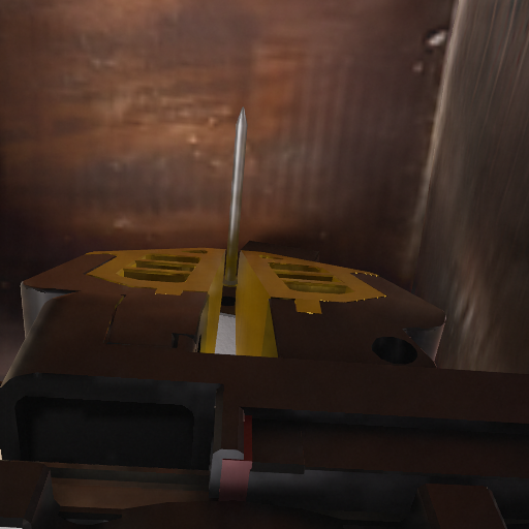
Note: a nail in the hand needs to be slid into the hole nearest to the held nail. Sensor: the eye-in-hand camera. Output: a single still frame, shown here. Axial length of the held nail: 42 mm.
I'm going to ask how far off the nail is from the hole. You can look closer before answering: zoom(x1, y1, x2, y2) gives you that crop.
zoom(90, 150, 330, 390)
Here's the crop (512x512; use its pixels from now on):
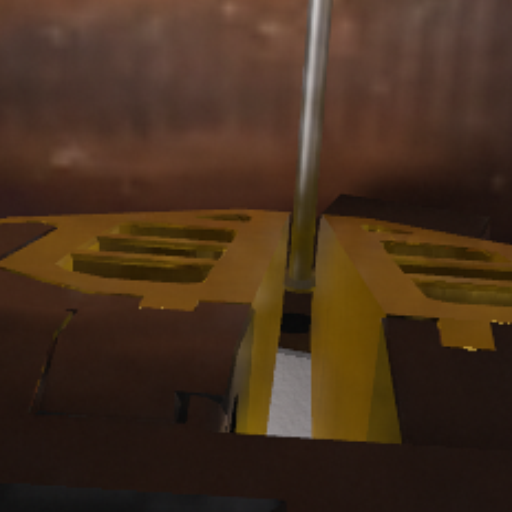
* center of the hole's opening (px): (292, 322)
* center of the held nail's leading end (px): (299, 281)
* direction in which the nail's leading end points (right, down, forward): [-0.09, 0.89, 0.45]
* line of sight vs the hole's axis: 66.3°
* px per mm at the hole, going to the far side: 3.4
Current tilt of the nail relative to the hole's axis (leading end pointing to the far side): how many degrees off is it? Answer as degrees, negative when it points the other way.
6.4
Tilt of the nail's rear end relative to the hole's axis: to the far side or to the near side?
near side
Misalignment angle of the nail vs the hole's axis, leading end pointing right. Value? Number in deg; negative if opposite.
-0.3
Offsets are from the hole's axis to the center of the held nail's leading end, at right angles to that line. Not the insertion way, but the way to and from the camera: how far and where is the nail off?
6 mm too close to the camera
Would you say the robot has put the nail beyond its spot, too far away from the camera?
No
